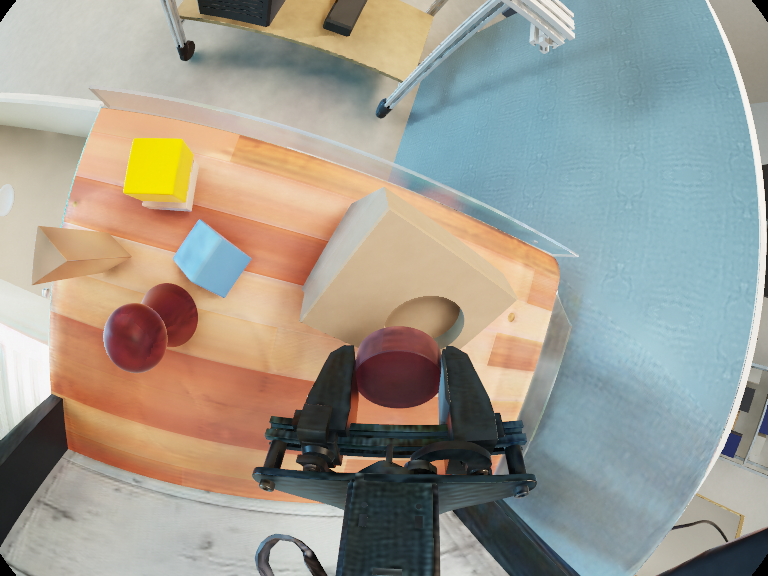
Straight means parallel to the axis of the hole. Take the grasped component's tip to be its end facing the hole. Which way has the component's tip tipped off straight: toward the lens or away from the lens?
Away from the lens, by 7°.

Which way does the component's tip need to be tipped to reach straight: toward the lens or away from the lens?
Toward the lens, by 7°.

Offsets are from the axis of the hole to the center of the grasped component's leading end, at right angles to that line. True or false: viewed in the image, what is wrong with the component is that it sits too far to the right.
False

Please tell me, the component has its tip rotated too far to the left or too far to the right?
Too far to the right.
